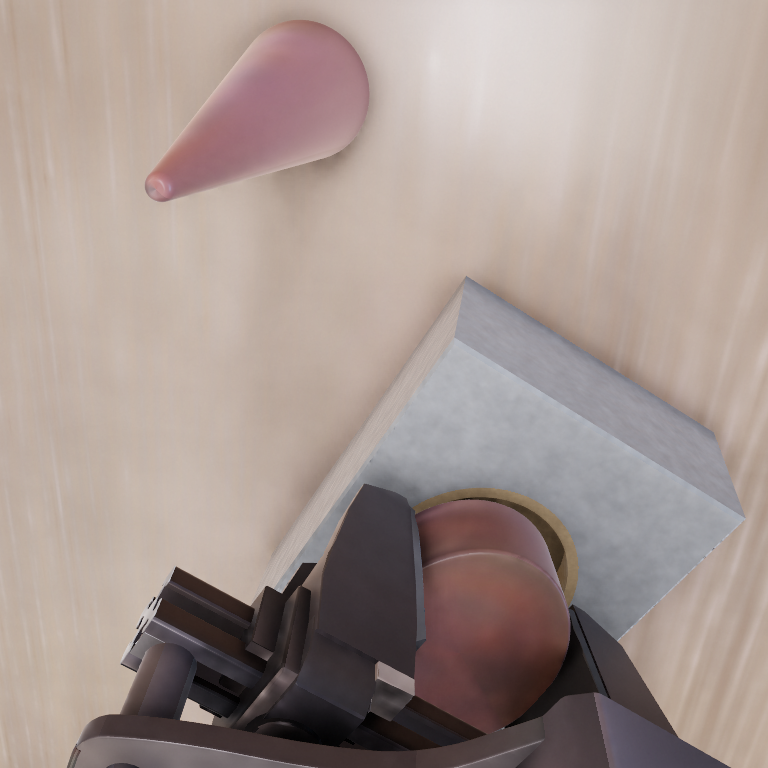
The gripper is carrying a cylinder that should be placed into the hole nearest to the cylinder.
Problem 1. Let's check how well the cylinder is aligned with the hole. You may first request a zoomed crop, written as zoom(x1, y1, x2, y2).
zoom(240, 340, 640, 740)
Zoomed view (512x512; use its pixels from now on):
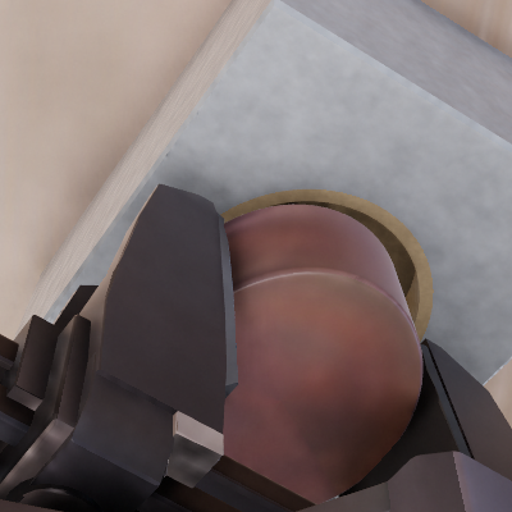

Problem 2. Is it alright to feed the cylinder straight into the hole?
Not yet. Tilt the cylinder's back end 9 degrees to the left and 6 degrees further from the camera, pivoting on its leading end. Move the cylinder 3.1 mm to the right and 6.4 mm further from the camera. Then push it straight in.

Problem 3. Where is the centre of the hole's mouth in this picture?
(293, 309)

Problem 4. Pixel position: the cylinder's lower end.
(270, 323)

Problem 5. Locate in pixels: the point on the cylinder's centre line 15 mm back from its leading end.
(279, 389)

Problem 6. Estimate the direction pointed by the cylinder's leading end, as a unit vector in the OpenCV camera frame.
[-0.01, -0.36, 0.93]

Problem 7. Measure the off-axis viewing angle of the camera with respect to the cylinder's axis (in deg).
34 degrees

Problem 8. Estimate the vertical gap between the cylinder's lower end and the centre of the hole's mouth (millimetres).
11.6 mm

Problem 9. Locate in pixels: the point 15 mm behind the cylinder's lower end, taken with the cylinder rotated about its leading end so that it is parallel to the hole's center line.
(261, 397)

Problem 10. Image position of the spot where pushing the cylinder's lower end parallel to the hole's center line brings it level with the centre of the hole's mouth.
(276, 273)

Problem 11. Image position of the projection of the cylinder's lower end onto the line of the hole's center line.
(288, 360)
